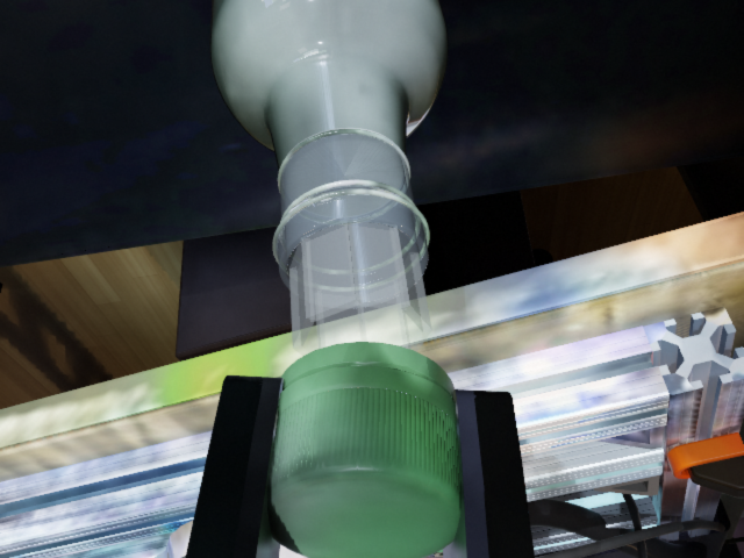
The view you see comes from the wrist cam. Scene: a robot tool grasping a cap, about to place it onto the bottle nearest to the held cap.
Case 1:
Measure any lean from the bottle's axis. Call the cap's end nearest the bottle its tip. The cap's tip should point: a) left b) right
a

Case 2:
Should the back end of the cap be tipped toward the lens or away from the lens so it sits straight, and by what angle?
Away from the lens, 9°

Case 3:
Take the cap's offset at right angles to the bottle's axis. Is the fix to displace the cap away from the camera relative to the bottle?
Yes
